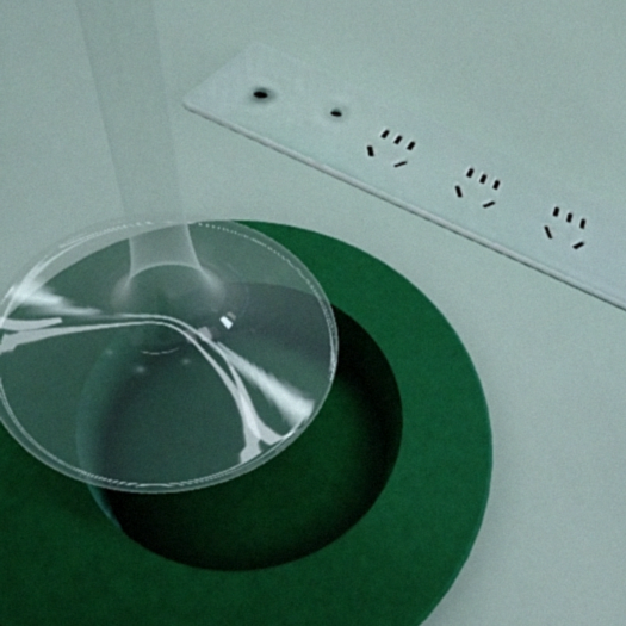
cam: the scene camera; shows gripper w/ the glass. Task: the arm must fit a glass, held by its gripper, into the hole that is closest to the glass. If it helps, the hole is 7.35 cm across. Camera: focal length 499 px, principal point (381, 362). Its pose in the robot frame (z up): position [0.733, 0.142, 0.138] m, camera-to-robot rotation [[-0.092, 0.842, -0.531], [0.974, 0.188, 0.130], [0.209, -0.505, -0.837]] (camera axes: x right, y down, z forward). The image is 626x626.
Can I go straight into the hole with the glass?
No. Shift the glass 13 mm right and 11 mm toward the camera. Then slide it straight in.
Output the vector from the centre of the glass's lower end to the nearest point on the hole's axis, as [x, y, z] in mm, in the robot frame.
[5.6, 16.5, 0.0]
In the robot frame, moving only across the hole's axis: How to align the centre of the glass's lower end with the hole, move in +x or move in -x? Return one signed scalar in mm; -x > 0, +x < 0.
-6
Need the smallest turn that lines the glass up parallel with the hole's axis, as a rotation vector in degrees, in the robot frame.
[2, 0, 0]
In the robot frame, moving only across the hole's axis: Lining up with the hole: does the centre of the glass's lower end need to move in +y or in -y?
+y
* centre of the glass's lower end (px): (179, 336)
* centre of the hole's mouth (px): (251, 404)
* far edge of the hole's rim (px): (231, 282)
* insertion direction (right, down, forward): [-0.21, 0.51, 0.84]
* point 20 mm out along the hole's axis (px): (250, 361)
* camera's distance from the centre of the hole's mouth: 12.2 cm
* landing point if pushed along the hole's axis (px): (187, 371)
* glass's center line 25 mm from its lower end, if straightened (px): (159, 256)
